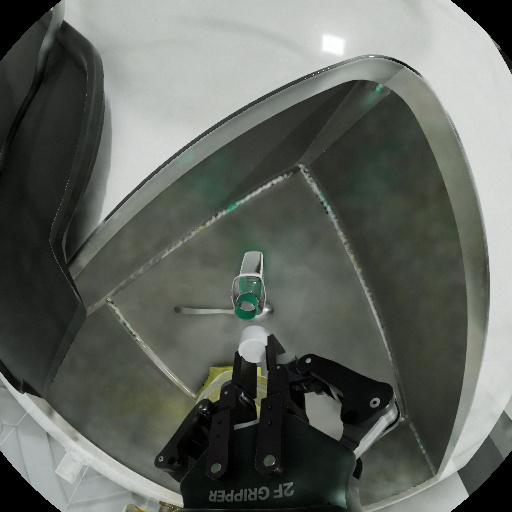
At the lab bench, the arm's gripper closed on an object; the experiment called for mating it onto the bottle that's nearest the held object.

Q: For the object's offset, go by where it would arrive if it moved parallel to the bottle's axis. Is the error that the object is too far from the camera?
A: Yes
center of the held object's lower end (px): (255, 337)
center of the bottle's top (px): (245, 310)
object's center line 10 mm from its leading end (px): (254, 345)
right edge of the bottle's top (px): (257, 312)
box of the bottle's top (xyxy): [234, 300, 257, 320]
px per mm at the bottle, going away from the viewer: 1.0
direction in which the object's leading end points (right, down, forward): [0.05, -0.25, 0.97]
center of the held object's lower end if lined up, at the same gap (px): (242, 328)
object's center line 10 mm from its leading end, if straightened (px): (254, 345)
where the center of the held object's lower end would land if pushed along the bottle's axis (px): (257, 318)
